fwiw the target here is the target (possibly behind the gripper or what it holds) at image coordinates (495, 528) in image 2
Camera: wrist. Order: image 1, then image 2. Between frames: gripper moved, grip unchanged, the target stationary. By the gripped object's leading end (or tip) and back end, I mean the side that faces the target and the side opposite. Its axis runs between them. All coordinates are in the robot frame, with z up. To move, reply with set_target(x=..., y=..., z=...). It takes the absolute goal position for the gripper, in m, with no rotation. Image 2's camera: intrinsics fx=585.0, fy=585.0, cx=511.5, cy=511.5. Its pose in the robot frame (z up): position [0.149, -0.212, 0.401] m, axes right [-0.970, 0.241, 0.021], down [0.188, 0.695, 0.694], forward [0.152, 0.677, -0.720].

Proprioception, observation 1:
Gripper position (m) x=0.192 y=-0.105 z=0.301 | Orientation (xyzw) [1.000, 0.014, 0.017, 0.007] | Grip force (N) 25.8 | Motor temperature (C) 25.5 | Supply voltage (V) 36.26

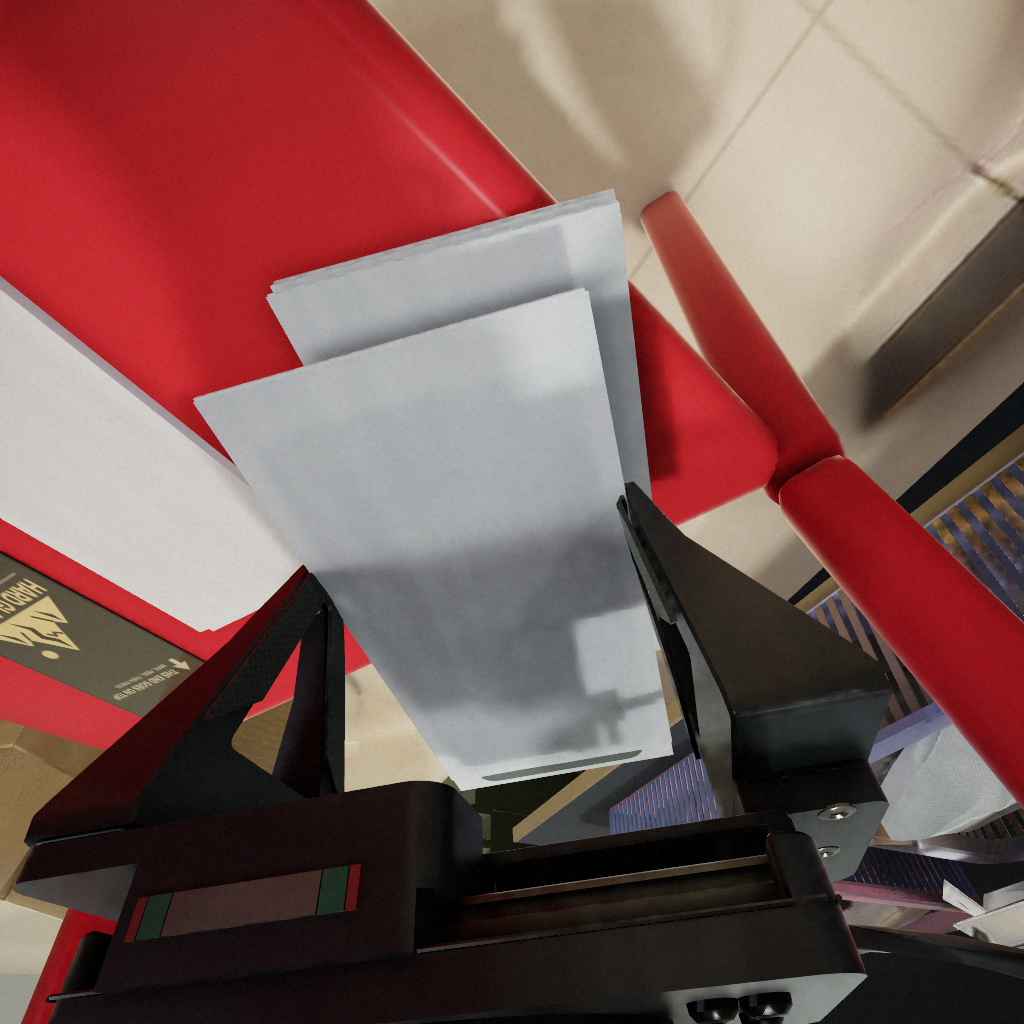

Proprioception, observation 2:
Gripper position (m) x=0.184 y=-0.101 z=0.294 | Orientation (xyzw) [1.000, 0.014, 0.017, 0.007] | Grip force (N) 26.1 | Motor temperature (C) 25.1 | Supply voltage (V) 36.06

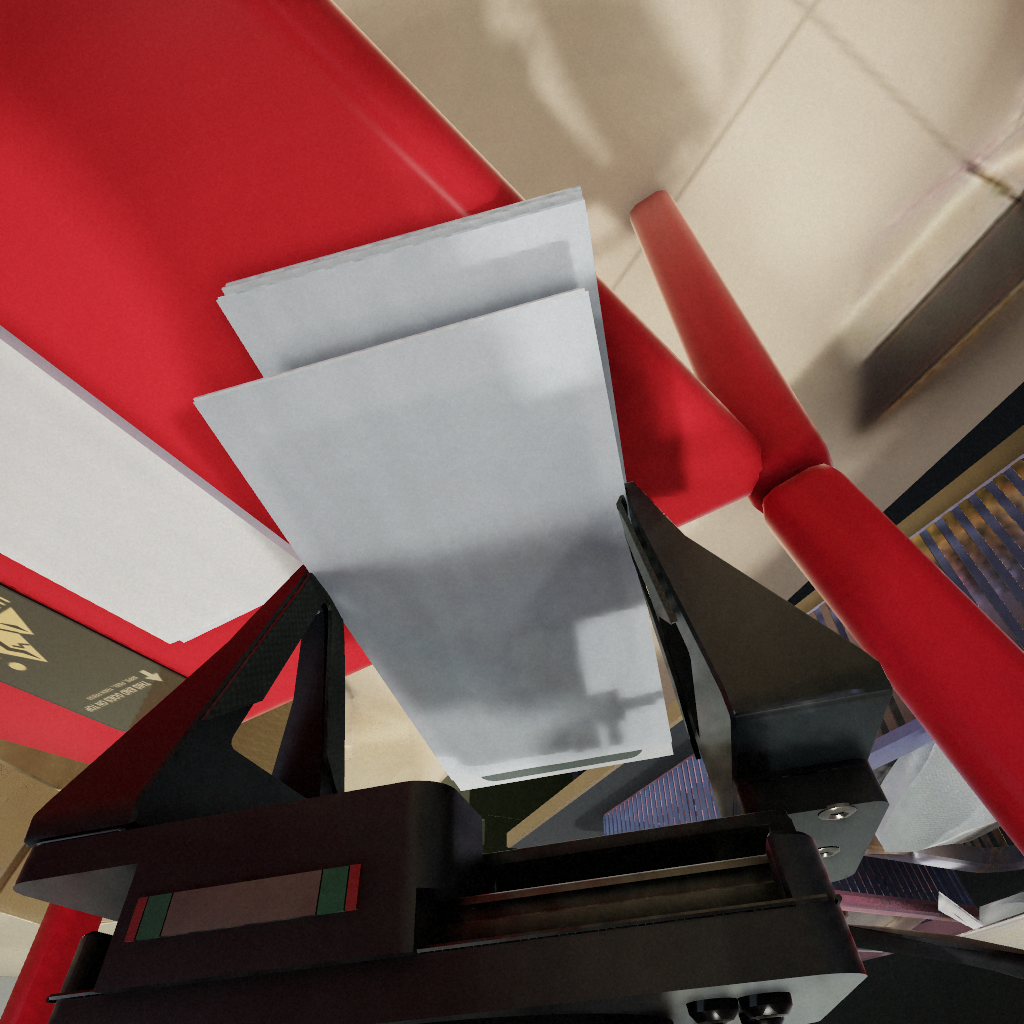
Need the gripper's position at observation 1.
x=0.192 y=-0.105 z=0.301

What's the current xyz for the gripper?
x=0.184 y=-0.101 z=0.294

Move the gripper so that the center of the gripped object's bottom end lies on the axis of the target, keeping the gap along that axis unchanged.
set_target(x=0.183, y=-0.112, z=0.294)
